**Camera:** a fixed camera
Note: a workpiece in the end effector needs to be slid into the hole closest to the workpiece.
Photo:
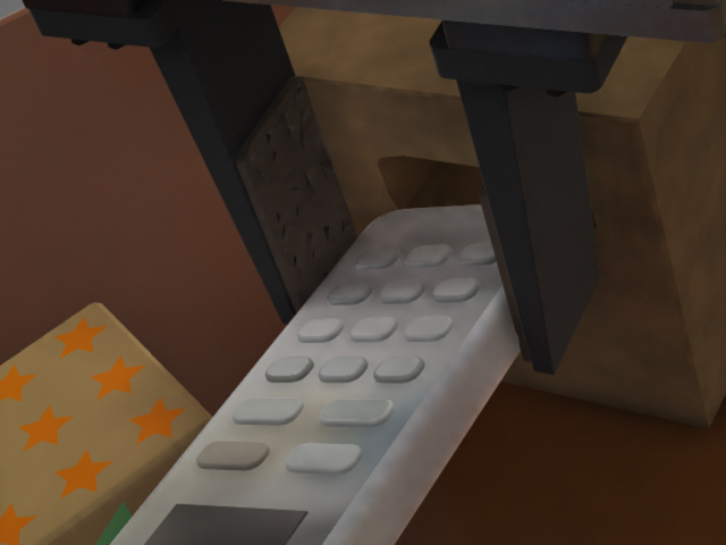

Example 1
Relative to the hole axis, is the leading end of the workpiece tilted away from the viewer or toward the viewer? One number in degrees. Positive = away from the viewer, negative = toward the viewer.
13
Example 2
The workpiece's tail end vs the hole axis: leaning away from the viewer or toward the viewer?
Toward
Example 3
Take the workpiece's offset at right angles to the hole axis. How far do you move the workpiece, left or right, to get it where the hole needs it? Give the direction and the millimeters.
2.2 mm left
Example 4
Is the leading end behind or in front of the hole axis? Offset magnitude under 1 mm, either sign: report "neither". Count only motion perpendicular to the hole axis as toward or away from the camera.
Behind
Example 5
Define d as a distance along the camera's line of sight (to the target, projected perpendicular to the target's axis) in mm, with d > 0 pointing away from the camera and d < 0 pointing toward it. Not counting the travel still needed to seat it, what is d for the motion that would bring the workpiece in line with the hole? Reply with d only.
-3.6
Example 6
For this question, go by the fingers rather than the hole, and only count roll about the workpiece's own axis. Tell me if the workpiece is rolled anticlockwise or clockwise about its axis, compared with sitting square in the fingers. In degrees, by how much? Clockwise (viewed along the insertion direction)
12° anticlockwise
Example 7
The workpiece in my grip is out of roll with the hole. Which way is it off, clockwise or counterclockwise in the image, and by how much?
Counterclockwise, by 9°.
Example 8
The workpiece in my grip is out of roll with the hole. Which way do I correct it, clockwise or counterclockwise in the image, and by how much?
Clockwise, by 9°.
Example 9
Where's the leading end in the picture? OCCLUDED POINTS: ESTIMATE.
(482, 228)
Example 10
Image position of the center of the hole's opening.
(486, 202)
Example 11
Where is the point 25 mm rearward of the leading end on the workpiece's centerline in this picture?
(432, 296)
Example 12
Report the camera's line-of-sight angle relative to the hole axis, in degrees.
53
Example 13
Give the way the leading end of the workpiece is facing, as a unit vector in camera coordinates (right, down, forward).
[0.44, -0.56, 0.70]
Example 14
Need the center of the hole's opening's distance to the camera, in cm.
34.8 cm
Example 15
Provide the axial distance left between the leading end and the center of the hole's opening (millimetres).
3.5
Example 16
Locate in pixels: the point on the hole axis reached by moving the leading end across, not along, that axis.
(478, 214)
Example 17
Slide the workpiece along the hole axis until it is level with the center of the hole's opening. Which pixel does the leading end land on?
(489, 217)
